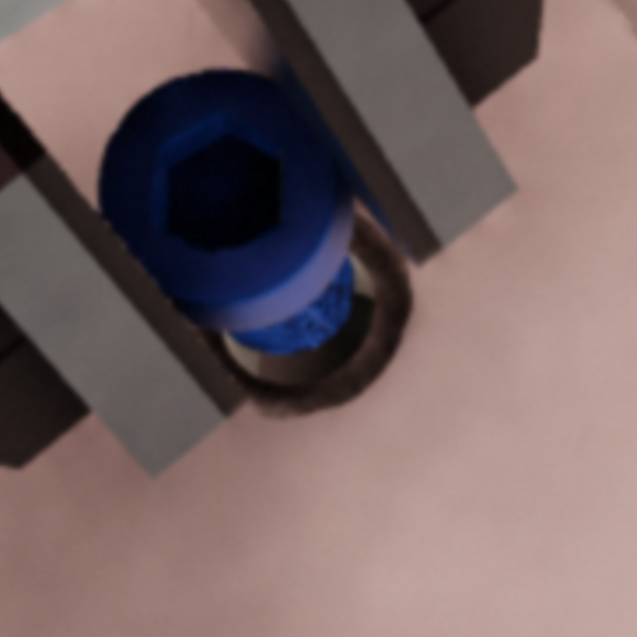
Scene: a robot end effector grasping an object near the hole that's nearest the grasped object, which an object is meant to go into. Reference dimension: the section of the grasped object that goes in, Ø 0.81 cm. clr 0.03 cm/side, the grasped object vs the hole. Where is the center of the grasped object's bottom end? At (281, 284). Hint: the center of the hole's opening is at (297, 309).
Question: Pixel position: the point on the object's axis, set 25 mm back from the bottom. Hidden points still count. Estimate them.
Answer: (224, 197)

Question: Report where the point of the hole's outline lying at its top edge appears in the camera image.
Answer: (296, 233)

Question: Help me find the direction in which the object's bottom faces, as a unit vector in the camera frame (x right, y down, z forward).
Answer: [0.13, 0.17, 0.98]

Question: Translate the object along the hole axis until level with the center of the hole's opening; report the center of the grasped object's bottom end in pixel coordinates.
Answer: (294, 304)

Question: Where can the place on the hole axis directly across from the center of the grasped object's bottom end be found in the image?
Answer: (283, 289)

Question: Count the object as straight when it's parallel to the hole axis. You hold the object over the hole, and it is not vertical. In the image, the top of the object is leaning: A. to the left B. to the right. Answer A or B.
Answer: B

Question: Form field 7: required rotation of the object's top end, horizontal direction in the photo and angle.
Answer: Left, 6°

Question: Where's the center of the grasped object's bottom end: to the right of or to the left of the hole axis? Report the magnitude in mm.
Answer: left, 0.1 mm

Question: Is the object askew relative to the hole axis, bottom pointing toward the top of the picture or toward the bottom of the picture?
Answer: up

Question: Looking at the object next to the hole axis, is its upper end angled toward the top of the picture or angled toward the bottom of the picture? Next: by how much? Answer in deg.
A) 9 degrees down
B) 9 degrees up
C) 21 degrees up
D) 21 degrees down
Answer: A
